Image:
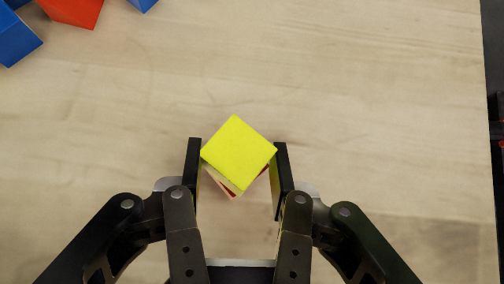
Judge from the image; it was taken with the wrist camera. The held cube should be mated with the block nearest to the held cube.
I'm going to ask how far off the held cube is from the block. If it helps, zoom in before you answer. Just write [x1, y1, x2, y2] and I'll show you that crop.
[180, 110, 300, 230]
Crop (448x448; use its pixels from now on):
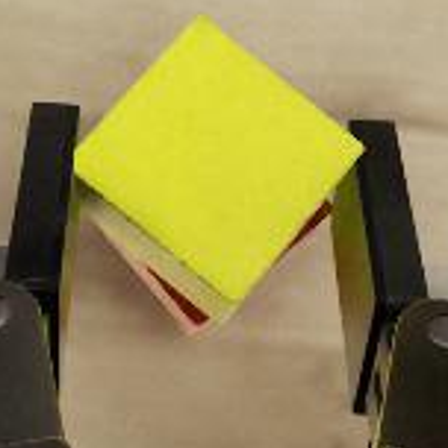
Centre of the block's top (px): [207, 196]
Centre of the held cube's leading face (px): [205, 196]
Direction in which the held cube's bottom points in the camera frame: [-0.10, 0.26, 0.96]
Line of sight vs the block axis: 9 degrees
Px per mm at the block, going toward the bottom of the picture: 6.2
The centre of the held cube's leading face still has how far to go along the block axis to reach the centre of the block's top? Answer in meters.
Unclear when looking along the axis: about 0.0000 to 0.0150 m. A side view would help.
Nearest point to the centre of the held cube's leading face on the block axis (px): [207, 195]
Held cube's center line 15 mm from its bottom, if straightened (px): [209, 180]
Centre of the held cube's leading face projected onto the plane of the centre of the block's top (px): [204, 197]
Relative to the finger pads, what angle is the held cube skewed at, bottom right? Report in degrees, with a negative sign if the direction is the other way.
0
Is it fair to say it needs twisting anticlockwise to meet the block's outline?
No
